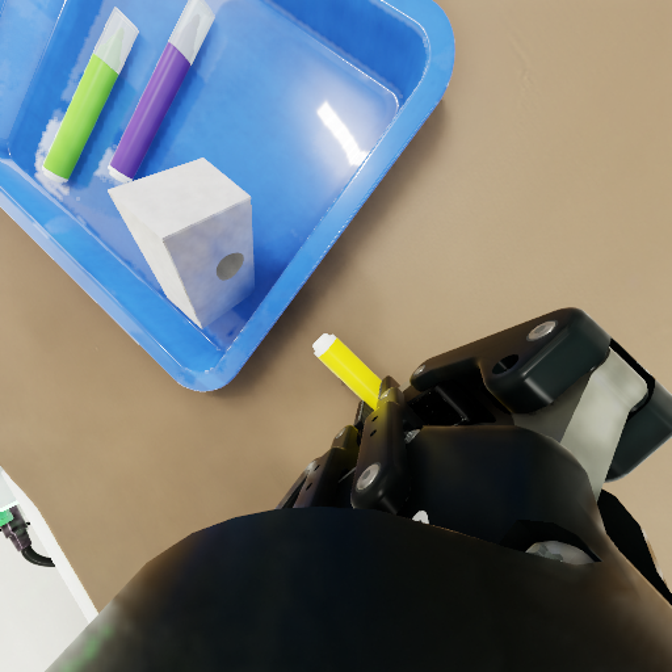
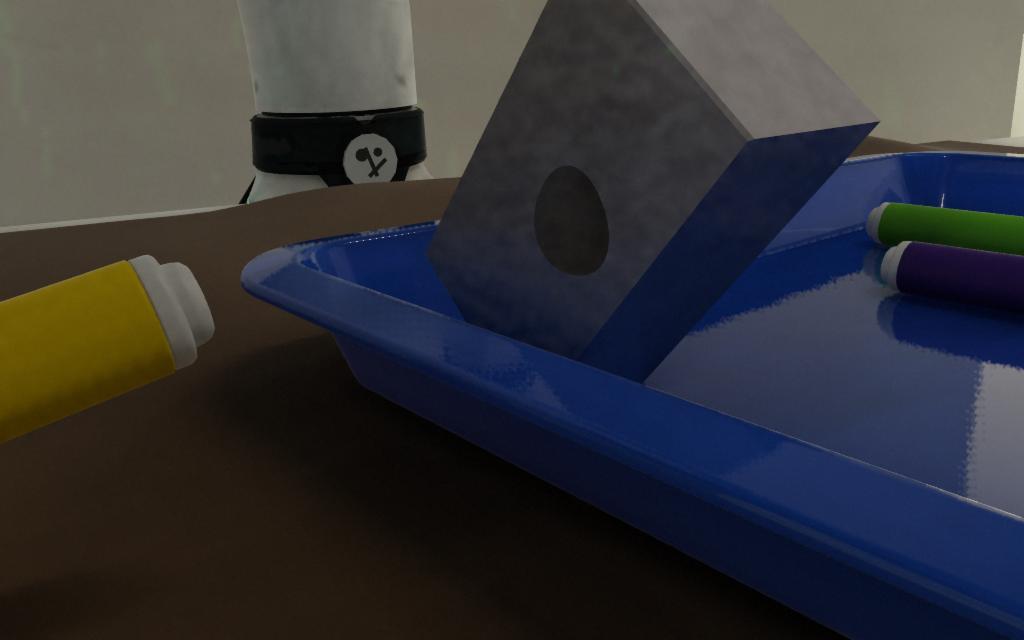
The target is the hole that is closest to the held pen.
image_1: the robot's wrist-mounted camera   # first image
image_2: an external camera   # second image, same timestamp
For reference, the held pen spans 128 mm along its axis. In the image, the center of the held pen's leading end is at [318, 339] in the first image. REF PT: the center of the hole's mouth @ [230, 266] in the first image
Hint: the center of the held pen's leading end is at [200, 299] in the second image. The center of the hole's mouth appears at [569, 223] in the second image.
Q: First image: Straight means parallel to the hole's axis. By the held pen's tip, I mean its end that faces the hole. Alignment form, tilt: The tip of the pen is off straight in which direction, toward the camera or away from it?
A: The tip is off straight by 13° toward the camera.

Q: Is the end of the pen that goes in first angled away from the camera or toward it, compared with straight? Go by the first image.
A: toward

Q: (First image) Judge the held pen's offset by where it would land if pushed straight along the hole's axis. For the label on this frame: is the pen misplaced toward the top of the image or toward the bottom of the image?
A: Top

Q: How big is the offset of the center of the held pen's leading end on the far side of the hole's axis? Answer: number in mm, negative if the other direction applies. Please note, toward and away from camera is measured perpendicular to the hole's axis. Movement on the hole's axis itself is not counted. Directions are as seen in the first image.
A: -0.3

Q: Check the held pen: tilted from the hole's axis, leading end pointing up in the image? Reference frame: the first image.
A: yes

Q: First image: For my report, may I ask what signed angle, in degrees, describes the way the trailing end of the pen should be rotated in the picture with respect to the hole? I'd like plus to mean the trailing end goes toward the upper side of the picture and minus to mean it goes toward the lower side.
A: +3°
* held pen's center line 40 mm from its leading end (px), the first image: [369, 387]
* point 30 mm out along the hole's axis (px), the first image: [267, 299]
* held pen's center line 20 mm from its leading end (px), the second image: [41, 359]
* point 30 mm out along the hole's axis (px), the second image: [429, 250]
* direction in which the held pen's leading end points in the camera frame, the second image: [0.81, -0.37, 0.44]
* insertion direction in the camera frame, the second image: [0.78, -0.21, 0.59]
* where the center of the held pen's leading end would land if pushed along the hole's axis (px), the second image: [576, 225]
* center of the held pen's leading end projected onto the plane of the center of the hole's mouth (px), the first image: [231, 264]
